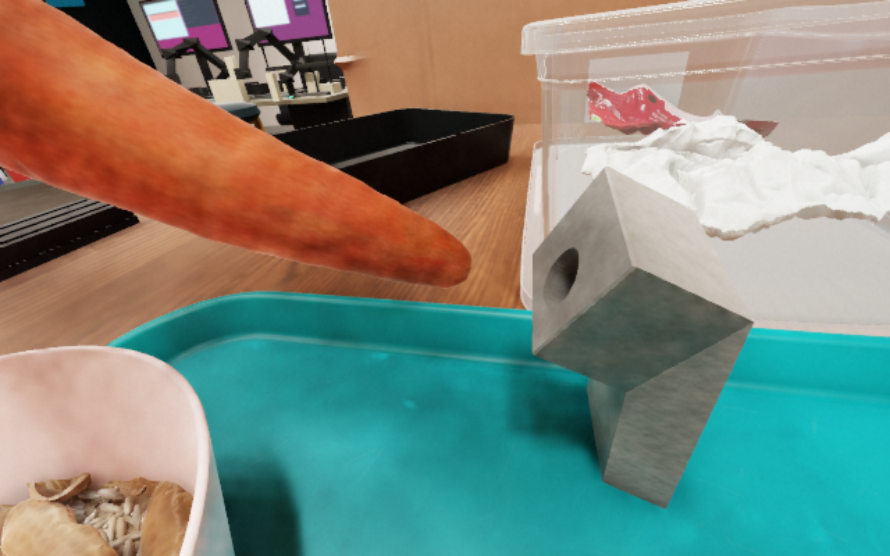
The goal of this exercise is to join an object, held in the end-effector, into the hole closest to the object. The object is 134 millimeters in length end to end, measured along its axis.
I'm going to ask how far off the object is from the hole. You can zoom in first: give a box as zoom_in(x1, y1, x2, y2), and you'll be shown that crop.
zoom_in(230, 30, 700, 500)
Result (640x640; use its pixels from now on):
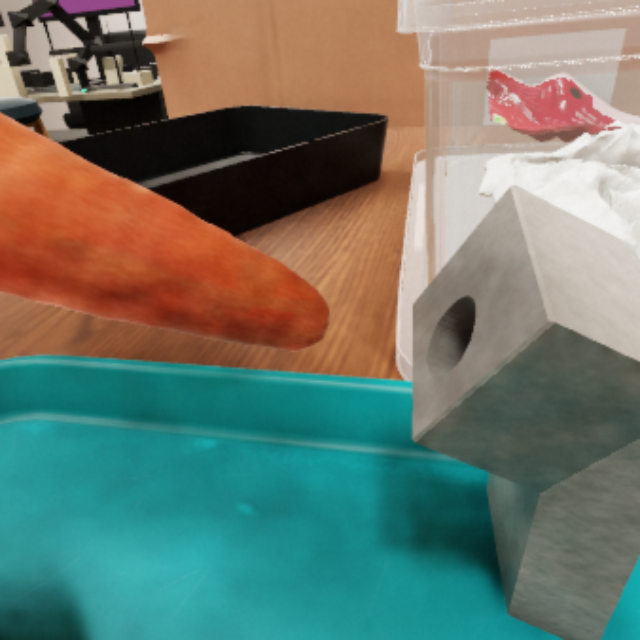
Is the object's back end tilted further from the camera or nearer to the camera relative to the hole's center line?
nearer
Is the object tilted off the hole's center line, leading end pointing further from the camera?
yes
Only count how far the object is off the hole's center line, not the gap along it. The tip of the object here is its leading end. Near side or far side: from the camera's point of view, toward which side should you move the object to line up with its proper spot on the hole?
Far side
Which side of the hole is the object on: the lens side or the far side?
the lens side
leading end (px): (328, 330)
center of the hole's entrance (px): (450, 336)
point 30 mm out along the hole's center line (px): (275, 258)
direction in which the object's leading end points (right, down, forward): [0.90, 0.37, 0.23]
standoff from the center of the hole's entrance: 18.9 mm
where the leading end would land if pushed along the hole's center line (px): (437, 377)
